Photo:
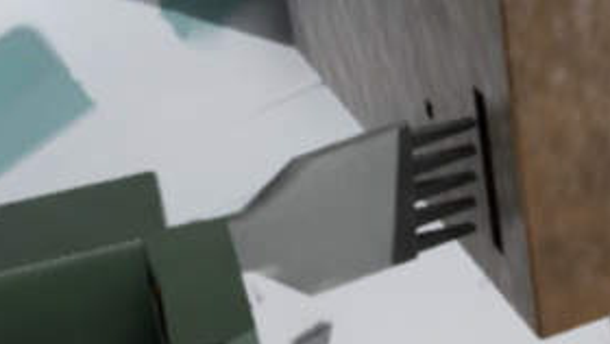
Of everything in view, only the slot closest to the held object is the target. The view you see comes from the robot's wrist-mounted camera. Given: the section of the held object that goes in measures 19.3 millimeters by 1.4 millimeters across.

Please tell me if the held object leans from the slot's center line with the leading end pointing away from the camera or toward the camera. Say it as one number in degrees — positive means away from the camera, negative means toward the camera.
0.9
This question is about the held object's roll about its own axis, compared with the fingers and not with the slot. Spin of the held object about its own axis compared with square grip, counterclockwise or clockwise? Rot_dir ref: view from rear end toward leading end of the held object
clockwise
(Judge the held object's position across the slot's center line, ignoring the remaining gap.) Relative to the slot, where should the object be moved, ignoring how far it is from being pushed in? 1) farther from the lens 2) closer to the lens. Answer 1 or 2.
2
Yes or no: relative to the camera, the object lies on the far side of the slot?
Yes
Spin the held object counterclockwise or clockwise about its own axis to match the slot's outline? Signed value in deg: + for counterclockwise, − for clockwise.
8.5
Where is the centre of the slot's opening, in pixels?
(489, 173)
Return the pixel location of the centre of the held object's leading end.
(477, 173)
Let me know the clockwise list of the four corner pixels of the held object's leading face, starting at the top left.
(472, 115), (476, 120), (482, 230), (477, 224)
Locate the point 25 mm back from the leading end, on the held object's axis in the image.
(267, 237)
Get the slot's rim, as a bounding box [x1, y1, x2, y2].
[472, 84, 504, 257]
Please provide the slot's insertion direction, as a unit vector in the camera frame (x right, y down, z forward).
[0.90, -0.28, 0.33]
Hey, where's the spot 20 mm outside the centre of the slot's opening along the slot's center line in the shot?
(320, 225)
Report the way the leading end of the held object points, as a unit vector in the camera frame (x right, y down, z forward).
[0.90, -0.27, 0.35]
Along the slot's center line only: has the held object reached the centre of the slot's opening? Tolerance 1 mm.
yes
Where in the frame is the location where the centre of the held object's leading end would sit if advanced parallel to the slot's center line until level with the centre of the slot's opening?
(480, 172)
